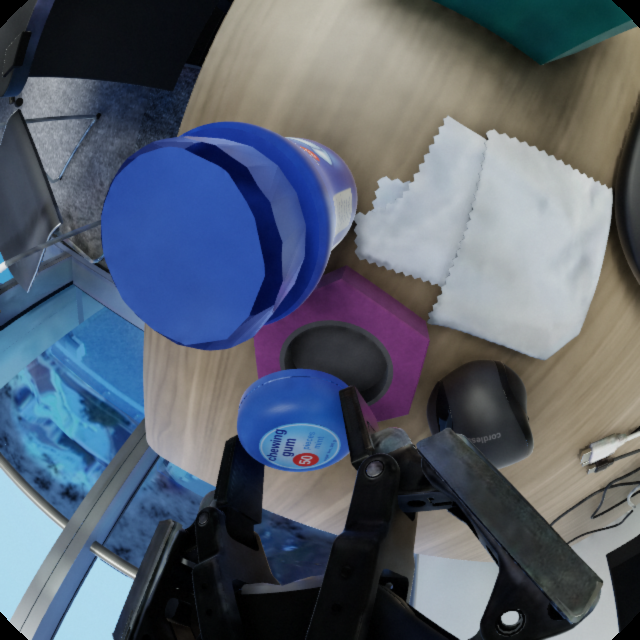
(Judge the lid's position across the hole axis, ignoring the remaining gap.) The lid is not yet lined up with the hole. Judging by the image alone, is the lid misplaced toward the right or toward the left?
Toward the left
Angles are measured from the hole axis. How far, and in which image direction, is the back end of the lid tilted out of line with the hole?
16° to the right
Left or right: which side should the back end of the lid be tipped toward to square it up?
Left
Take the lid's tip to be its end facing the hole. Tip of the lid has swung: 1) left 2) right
1
